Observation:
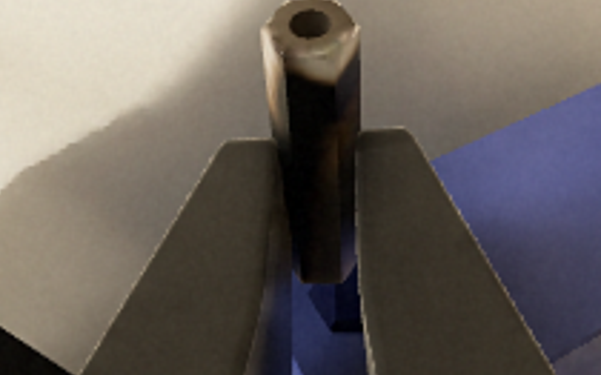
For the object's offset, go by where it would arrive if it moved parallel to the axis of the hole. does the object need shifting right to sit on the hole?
yes
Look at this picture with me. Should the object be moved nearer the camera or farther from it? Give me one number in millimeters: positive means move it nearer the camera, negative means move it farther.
+1.7 mm
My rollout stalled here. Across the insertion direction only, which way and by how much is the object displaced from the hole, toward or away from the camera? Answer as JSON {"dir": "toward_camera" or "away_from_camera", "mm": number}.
{"dir": "away_from_camera", "mm": 1.7}
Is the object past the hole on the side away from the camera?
Yes
